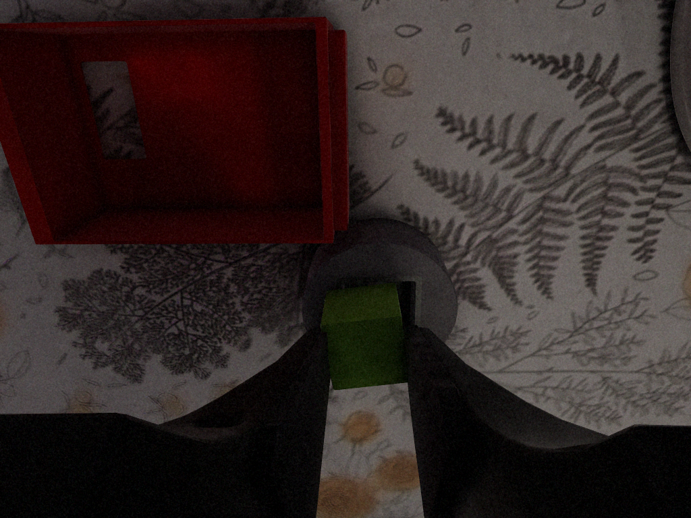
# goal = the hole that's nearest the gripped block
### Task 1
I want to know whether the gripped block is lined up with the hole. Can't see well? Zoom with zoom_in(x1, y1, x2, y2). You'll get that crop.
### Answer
zoom_in(270, 200, 470, 400)
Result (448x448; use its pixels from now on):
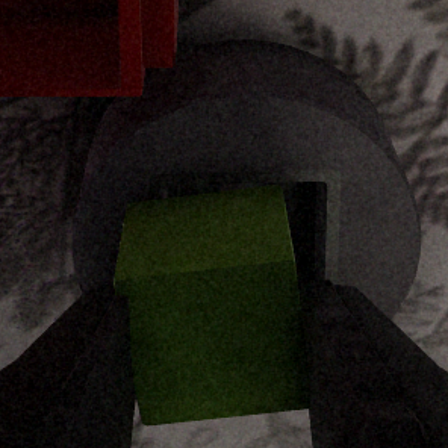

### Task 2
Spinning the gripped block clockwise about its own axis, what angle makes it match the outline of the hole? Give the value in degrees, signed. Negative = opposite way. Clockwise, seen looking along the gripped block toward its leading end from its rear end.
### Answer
6

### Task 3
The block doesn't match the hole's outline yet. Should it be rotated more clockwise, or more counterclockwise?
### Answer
It should be rotated more clockwise.

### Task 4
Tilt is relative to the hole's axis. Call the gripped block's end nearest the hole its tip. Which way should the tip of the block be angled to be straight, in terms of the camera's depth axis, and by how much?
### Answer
Toward the camera, 4°

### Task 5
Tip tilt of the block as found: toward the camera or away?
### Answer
As found, the tip is tilted 4° away from the camera.

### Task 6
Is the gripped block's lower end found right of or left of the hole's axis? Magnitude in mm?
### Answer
5.3 mm left

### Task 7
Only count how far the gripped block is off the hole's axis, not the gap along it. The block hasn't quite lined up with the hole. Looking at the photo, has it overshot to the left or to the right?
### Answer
It has overshot to the left.

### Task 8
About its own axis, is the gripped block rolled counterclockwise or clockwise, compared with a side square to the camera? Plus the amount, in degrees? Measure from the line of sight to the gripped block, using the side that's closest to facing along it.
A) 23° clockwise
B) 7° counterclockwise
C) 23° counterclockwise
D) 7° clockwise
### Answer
B

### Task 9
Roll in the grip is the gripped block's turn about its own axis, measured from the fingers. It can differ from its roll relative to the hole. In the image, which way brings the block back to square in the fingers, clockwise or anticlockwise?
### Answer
clockwise

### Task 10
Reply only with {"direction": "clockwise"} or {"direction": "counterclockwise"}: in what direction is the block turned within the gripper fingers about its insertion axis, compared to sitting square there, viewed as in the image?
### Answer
{"direction": "counterclockwise"}

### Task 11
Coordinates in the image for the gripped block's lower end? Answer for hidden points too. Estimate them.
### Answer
(213,260)

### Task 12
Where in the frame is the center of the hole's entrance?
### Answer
(245,253)

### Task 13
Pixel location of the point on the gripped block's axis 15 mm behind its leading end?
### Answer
(214,309)

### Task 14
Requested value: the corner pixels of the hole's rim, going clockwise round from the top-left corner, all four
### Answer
(162,185), (327,181), (323,317), (169,320)

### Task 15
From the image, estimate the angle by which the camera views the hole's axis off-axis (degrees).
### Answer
32

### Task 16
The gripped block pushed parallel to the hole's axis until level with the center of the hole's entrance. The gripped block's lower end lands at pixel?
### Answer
(213,254)
